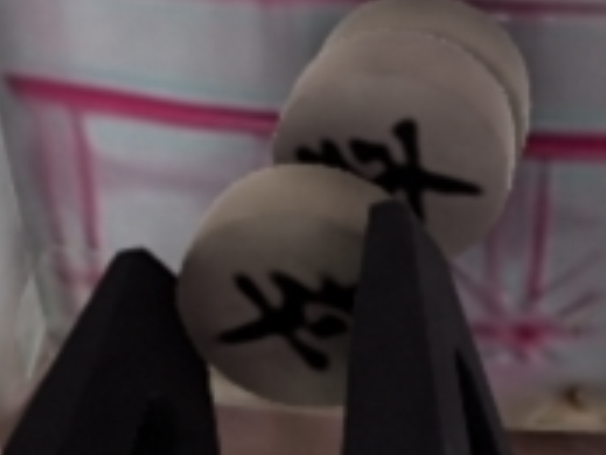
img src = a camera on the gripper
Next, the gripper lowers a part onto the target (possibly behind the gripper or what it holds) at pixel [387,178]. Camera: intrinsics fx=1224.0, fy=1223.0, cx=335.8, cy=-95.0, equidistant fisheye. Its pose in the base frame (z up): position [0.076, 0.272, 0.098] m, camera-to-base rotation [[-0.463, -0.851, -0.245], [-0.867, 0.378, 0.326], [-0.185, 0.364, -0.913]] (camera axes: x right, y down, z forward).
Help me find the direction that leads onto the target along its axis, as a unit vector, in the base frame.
[0.00, 0.00, -1.00]
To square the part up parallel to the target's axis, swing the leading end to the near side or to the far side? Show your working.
Leading end at [314, 262]
10 mm back along its center line: [296, 314]
If it were straight, that would be at [295, 319]
The difference has a component of 4.9 px to the near side
At about 6.9 px/mm, that's 4.9 / 6.9 = 0.7 mm
Its tail end leans asin(0.7 / 10) = 4° that way, so its leading end points to the far side
Answer: Near side
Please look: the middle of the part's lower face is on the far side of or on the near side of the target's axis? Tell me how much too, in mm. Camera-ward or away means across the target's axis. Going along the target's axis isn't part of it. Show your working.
Leading end at [314, 262], target at [387, 178]
Gap along the axis ≈ 3.3 mm
Pushed straight on, it lands at [320, 245]
Its miss has a component of 83.5 px to the far side
Scale that way ≈ 7.12 px/mm
Offset = 83.5 / 7.12 = 11.7 mm
Answer: Far side, 11.7 mm
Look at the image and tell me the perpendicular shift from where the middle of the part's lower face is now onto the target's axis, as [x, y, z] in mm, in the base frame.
[5.5, -11.5, 0.0]
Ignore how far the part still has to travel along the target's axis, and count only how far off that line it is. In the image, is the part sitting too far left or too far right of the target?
Left
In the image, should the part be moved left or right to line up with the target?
Right
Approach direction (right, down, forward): [0.18, -0.36, 0.91]
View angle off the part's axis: 36°
